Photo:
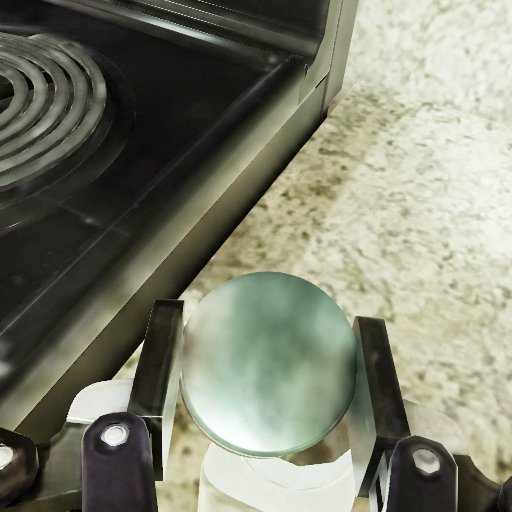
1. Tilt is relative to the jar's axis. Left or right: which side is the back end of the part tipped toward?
Right

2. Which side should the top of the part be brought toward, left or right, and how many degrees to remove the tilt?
Left, 4.5°

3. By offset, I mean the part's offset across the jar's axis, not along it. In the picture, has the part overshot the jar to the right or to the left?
It has overshot to the left.

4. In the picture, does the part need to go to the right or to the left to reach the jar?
It needs to go to the right.

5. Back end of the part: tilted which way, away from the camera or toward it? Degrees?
Toward the camera, 23.6°
